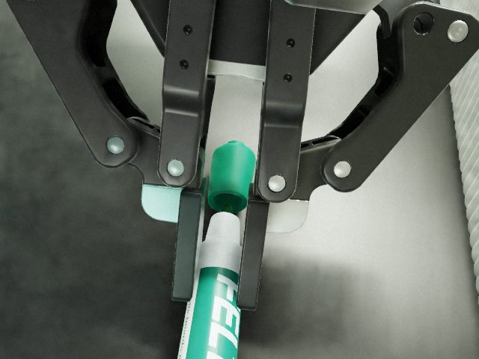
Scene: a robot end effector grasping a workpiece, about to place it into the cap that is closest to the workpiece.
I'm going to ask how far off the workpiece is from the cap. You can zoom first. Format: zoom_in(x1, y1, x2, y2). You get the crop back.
zoom_in(140, 160, 310, 330)
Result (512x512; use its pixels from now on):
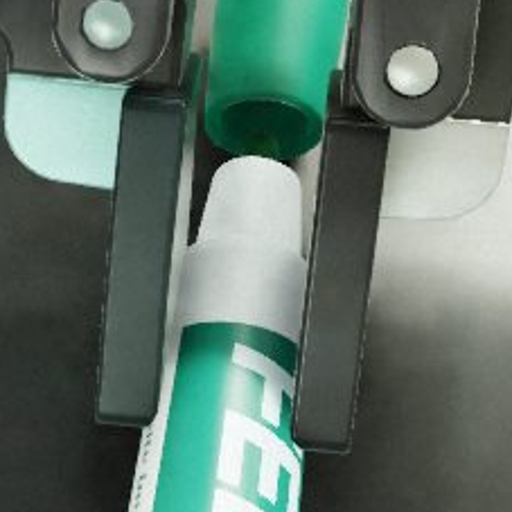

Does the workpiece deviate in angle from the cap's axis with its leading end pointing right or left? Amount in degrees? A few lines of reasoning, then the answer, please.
Leading end at (262, 138)
30 mm back along its center line: (236, 342)
If it were straight, that would be at (233, 352)
The difference has a component of 1.7 px right
At about 8.63 px/mm, that's 1.7 / 8.63 = 0.2 mm
Its tail end leans asin(0.2 / 30) = 0° that way
So: 0 degrees

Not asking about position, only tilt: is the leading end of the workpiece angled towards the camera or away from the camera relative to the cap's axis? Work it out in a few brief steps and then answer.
If it were straight, the workpiece would be seen about 57° from end-on
It's seen about 52° from end-on
Its tail end leans 57 - 52 = 5° towards the camera, so its leading end points away from the camera
So: away
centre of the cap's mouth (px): (263, 128)
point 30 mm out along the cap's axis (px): (234, 338)
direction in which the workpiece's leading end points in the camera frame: [0.08, -0.75, 0.66]
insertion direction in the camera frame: [0.10, -0.80, 0.59]
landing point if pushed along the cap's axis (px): (265, 122)
